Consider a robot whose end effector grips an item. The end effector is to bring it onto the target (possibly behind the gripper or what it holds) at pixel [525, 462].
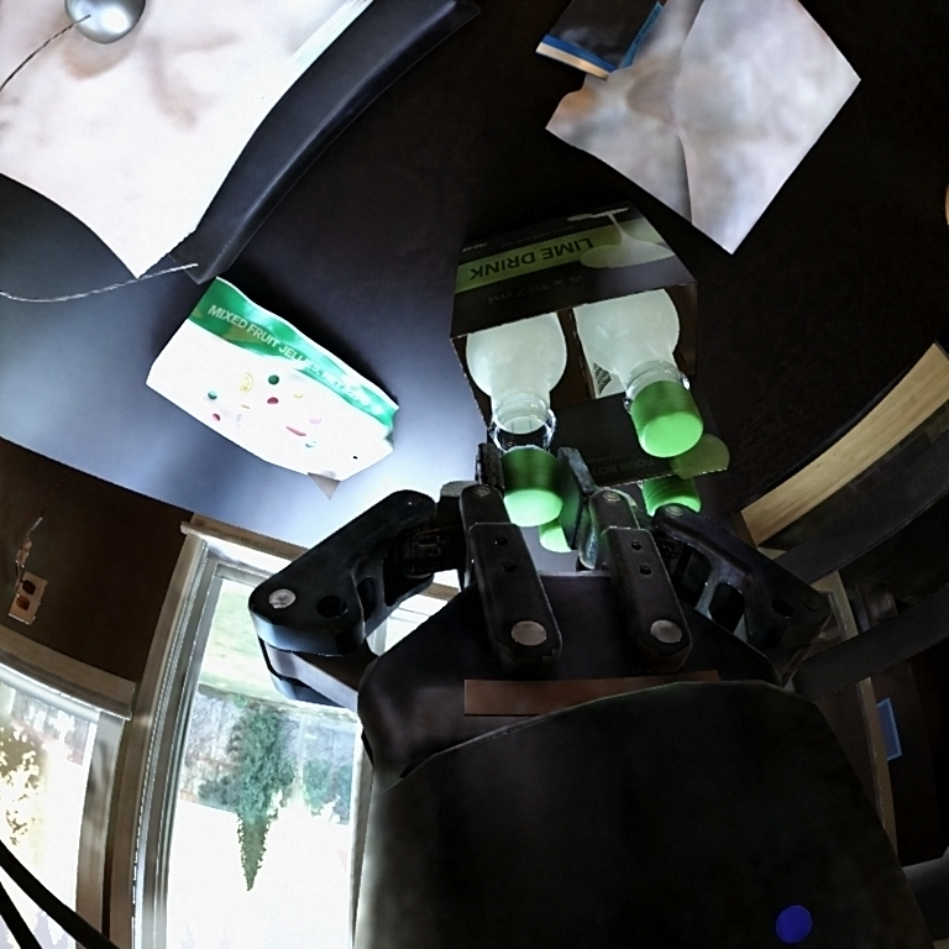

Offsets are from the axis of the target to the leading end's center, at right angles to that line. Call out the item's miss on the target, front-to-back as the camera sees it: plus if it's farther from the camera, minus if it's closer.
-2.5 mm
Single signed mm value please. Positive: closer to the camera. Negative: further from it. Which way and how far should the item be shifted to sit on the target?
-2.5
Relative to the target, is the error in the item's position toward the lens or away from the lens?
Toward the lens
